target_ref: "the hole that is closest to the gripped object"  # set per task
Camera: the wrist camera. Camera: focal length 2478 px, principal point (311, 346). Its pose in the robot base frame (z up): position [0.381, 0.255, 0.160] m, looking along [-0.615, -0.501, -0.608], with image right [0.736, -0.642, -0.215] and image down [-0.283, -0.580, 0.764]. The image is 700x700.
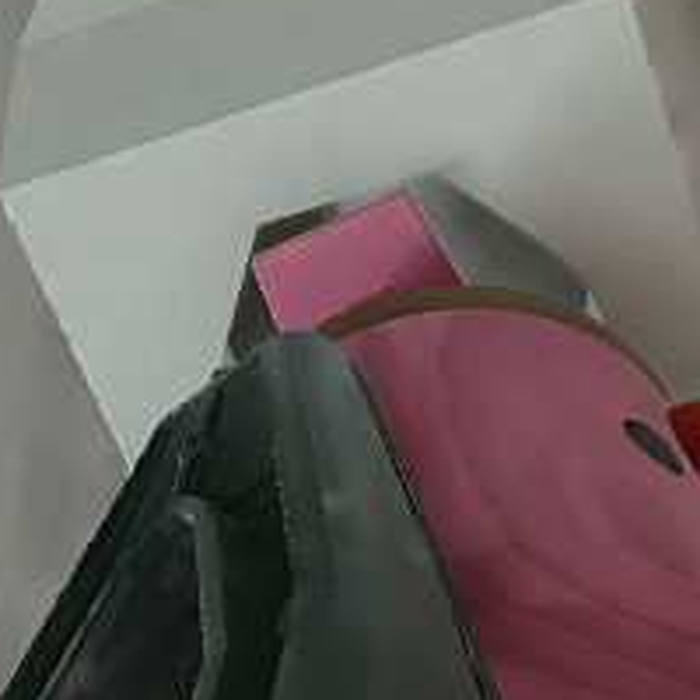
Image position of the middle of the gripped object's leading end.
(409, 369)
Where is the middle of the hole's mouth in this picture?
(414, 376)
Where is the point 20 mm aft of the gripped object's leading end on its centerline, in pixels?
(451, 528)
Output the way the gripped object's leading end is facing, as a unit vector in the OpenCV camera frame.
[-0.10, -0.52, 0.85]
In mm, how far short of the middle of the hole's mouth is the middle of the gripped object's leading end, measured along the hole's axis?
3.7 mm
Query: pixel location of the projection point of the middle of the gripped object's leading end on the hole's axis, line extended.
(418, 404)
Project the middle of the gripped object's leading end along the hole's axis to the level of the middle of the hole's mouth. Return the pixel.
(405, 342)
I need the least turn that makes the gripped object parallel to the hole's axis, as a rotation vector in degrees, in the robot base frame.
[-1, -4, 1]
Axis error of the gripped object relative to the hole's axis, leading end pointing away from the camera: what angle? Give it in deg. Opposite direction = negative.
1
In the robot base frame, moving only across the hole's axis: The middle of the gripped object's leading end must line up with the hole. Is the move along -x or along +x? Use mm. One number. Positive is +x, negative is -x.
-1.2
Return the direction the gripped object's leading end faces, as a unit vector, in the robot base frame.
[-0.45, -0.06, -0.89]
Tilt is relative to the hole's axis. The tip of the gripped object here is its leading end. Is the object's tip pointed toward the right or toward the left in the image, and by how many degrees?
Toward the left, 4°
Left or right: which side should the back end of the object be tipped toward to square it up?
Left
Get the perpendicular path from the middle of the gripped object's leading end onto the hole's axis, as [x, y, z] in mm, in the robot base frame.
[-1.2, -2.8, 0.8]
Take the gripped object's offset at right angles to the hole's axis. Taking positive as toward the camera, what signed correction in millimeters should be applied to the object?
-3.1 mm
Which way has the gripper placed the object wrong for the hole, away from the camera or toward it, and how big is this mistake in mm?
Toward the camera, 3.1 mm.
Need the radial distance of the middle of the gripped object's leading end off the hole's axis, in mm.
3.2
